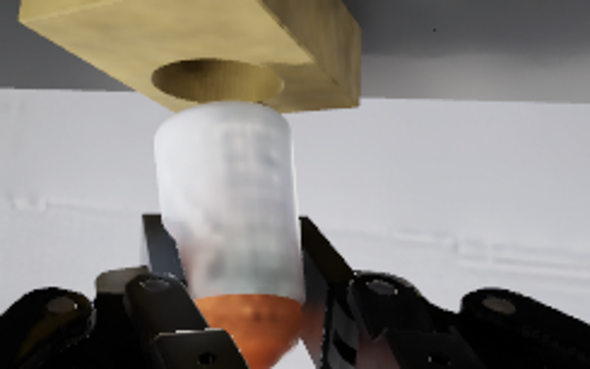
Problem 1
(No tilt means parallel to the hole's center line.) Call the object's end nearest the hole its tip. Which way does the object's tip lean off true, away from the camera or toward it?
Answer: Away
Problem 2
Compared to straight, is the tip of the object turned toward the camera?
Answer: No
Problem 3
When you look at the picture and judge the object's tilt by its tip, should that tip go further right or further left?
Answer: The tip should go further right.
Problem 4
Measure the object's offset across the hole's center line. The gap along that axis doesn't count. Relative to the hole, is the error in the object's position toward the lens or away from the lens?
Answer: Toward the lens
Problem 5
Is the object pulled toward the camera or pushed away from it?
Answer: pulled
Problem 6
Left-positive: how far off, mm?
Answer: -2 mm
